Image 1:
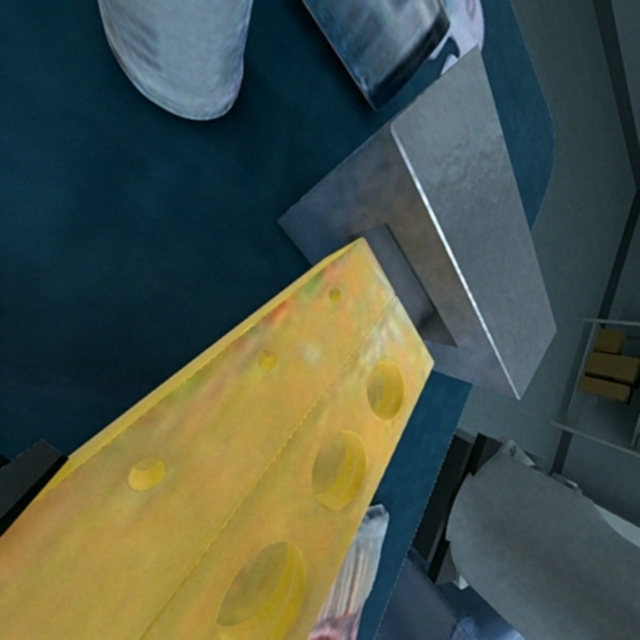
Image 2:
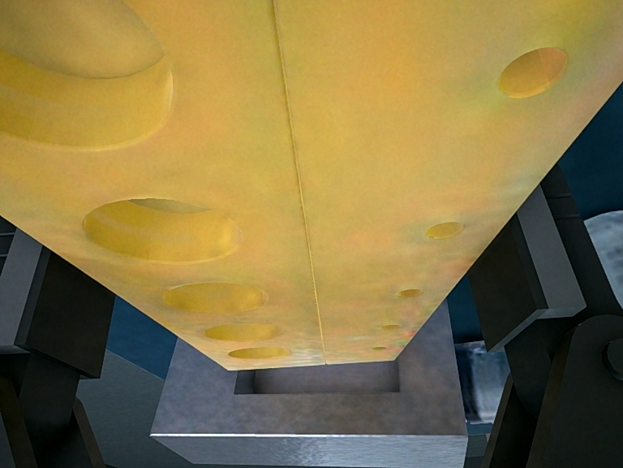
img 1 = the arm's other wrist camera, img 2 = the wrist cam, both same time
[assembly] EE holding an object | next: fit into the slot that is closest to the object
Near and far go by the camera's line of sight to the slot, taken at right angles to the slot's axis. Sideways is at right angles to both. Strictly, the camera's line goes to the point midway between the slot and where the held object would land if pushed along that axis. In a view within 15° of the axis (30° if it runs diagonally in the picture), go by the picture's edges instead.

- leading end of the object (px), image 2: (309, 336)

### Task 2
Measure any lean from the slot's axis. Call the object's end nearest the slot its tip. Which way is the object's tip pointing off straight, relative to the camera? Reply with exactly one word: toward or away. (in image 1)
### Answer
away

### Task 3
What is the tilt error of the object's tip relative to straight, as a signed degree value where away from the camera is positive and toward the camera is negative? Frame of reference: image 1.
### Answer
+19°
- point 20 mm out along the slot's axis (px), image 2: (305, 342)
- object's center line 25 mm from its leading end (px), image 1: (354, 344)
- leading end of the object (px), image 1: (380, 309)

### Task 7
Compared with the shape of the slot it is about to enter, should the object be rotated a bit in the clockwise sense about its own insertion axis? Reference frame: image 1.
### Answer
Yes

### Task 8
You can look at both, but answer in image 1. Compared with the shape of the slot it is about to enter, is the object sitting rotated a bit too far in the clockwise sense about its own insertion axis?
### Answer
No
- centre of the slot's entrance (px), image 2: (315, 364)
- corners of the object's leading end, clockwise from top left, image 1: (326, 256), (364, 235), (435, 362), (392, 361)
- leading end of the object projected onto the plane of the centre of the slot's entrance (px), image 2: (314, 347)

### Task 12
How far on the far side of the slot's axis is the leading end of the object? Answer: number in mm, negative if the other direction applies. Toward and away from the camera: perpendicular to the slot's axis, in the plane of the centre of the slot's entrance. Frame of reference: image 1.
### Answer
+7
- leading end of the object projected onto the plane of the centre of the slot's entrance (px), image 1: (392, 295)
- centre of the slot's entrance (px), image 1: (404, 294)

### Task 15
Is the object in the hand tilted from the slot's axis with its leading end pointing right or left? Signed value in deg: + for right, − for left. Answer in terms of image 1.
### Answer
-1
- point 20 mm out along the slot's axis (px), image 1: (378, 326)
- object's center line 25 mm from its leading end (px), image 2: (306, 322)
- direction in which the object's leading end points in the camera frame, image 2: [0.04, 0.42, 0.90]
